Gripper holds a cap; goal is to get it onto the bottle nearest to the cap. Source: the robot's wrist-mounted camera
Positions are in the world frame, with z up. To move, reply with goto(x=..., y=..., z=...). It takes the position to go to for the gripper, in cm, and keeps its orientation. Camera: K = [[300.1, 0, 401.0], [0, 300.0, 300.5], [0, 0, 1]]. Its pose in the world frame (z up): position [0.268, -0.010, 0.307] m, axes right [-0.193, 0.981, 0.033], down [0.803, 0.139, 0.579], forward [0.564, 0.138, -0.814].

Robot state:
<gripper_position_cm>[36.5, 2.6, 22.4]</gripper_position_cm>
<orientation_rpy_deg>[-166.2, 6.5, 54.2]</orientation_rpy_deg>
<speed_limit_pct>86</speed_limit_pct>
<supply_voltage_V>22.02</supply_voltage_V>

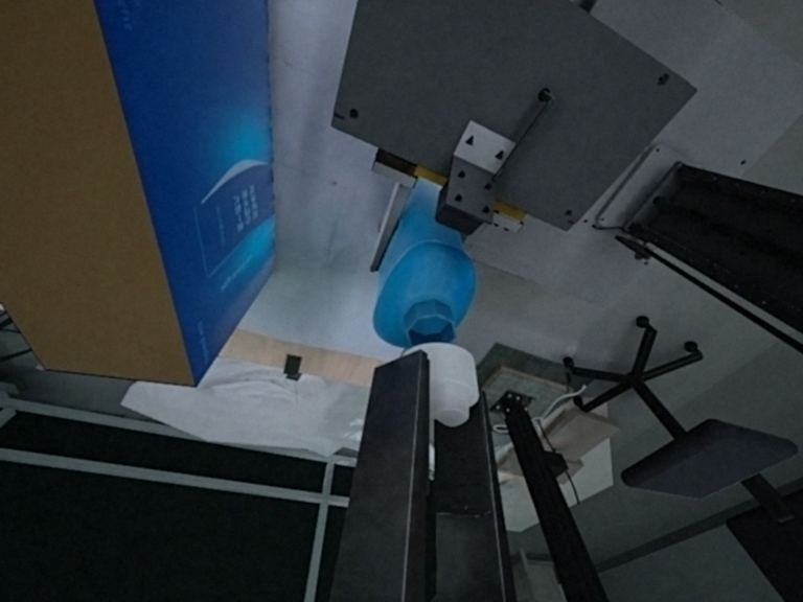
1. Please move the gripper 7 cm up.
goto(x=36.5, y=2.6, z=29.4)
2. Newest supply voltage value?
22.02 V
